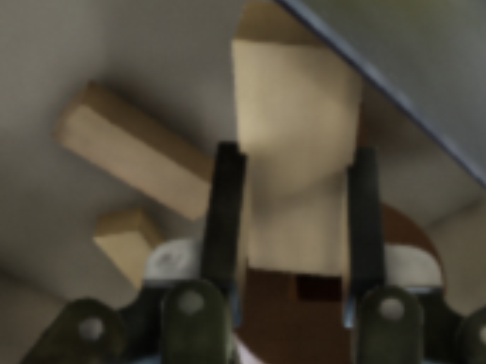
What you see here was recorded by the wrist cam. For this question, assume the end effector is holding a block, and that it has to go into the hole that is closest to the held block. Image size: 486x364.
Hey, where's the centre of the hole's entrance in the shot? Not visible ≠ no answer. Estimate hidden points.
(333, 279)

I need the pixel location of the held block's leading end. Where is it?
(297, 251)

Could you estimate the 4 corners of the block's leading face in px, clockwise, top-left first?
(256, 226), (344, 235), (340, 277), (248, 268)

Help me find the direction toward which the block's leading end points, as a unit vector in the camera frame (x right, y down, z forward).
[-0.09, 0.58, 0.81]

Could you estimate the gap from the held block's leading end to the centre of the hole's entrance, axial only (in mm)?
20.4 mm

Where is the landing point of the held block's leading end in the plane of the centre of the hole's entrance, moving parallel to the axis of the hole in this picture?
(301, 289)

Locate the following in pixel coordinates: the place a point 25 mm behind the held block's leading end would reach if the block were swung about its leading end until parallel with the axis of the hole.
(291, 195)

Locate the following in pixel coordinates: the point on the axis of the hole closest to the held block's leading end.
(332, 241)

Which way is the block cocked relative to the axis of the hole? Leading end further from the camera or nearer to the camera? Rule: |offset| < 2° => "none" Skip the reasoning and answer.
none

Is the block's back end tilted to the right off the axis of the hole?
Yes

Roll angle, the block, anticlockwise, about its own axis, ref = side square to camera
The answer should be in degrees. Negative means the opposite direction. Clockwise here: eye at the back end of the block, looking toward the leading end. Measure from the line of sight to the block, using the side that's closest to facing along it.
-6

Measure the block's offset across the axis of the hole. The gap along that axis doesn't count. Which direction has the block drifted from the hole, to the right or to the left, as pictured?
It has drifted to the left.

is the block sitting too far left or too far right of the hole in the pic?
too far left

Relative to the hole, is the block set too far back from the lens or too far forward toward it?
Too far forward toward the lens, 2.9 mm.

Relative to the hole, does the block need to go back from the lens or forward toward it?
Back from the lens, 2.9 mm.

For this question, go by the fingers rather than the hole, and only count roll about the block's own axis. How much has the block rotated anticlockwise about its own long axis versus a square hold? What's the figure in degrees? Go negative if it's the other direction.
-5

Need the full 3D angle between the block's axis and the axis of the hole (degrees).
4°
